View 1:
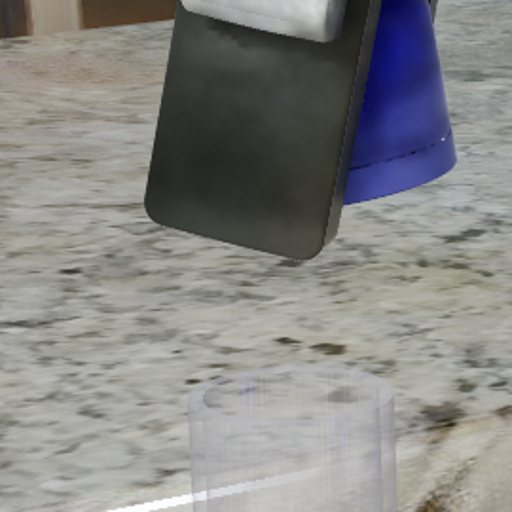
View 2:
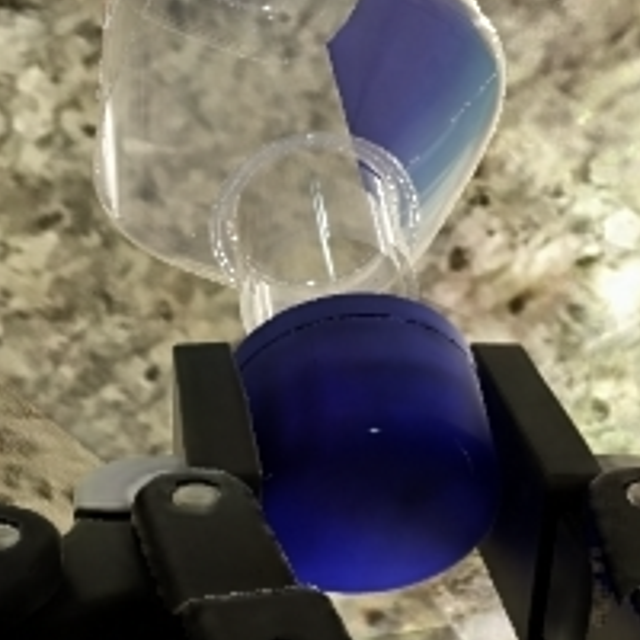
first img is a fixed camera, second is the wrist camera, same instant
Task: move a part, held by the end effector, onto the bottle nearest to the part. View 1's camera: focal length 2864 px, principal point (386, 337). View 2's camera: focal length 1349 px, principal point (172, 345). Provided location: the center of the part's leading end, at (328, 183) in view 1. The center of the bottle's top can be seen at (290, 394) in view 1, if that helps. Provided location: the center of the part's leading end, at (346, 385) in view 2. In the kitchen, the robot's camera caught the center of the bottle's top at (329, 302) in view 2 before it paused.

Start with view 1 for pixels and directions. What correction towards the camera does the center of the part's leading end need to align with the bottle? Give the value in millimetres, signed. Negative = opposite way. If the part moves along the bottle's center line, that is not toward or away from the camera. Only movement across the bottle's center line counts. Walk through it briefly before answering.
View 1: leading end at (328, 183), bottle at (290, 394)
View 2: leading end at (346, 385), bottle at (329, 302)
Let g be the gap along the axis, d the offset away from view 1's camera, and s the offset to the right in view 1
s ≈ 5.5 mm
In view 1 it looks 25.1 mm out along the axis: 0.96 g + 0.28 d = 25.1
In view 2 it looks 0.2 mm across the axis (right is positive): -1.0 d - 0.01 s = 0.2
Solving: g = 26.2 mm, d = -0.3 mm
Answer: -0.3
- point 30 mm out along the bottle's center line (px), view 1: (281, 153)
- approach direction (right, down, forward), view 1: [0.03, 0.96, 0.26]
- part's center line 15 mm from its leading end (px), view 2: (362, 477)
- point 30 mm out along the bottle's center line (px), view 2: (355, 438)
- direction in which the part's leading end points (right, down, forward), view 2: [-0.03, -0.69, 0.72]
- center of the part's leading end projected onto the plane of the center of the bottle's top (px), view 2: (324, 270)
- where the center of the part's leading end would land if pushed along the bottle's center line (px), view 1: (335, 393)

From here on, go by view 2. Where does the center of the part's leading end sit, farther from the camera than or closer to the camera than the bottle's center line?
closer

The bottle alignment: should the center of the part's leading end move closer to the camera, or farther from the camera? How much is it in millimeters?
5.5 mm farther
